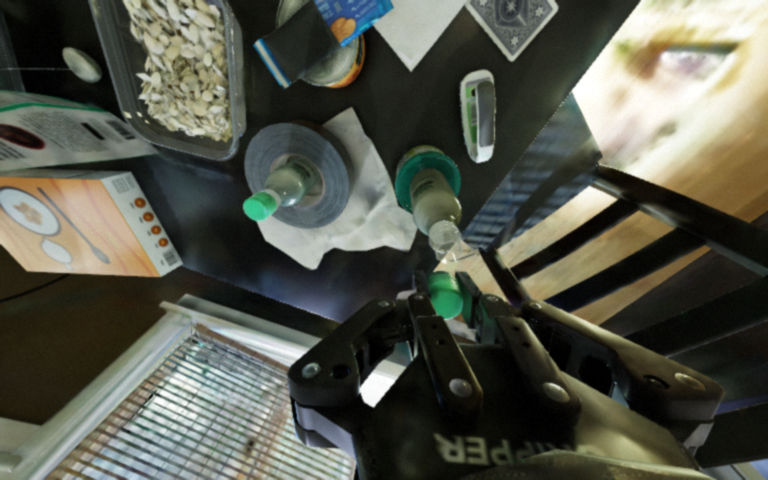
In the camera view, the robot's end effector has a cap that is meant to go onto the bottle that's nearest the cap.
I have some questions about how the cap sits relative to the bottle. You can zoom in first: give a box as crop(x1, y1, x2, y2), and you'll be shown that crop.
crop(390, 230, 510, 350)
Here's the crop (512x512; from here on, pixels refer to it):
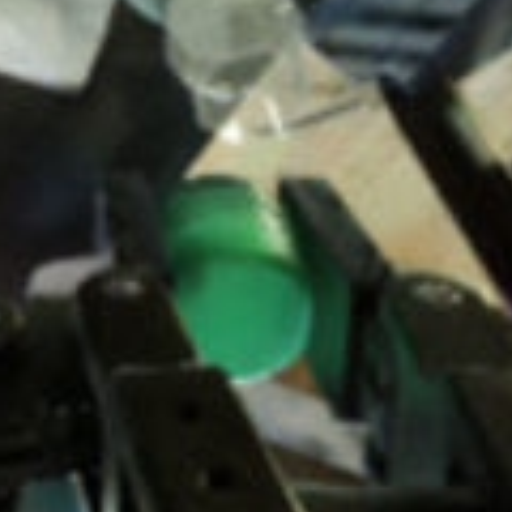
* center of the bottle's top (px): [253, 96]
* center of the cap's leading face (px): [210, 237]
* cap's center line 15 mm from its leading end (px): [225, 297]
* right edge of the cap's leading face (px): [286, 220]
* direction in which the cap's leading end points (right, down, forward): [0.06, -0.43, 0.90]
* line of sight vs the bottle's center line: 36°
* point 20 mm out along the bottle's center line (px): [276, 168]
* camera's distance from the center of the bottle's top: 17.6 cm
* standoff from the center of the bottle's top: 17.1 mm
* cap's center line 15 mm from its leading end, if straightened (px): [224, 303]
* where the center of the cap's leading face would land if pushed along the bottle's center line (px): [196, 173]
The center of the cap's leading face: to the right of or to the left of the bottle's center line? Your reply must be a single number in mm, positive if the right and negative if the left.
-12.8
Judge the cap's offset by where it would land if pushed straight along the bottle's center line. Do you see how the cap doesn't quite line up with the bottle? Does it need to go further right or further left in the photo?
It needs to go further right.
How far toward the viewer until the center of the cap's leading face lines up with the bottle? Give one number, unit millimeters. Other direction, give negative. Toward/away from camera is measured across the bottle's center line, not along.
+13.9
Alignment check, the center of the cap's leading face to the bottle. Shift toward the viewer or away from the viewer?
toward
